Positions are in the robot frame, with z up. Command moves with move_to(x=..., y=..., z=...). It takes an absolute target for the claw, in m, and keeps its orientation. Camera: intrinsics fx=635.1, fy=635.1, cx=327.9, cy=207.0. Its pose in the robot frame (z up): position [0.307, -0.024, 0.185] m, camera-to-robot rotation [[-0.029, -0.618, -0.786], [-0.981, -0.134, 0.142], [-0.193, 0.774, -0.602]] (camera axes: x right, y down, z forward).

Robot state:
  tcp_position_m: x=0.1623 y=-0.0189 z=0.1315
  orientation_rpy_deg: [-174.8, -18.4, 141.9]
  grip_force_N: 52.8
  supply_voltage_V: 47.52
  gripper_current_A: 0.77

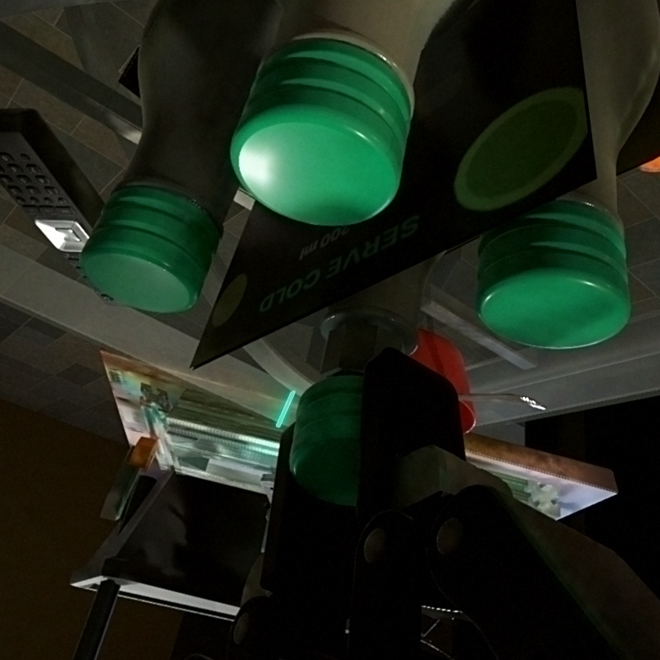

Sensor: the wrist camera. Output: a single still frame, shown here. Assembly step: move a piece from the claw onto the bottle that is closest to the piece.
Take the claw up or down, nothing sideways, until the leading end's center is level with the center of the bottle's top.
move_to(x=0.1623, y=-0.0189, z=0.1215)
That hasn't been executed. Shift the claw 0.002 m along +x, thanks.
move_to(x=0.1643, y=-0.0189, z=0.1315)
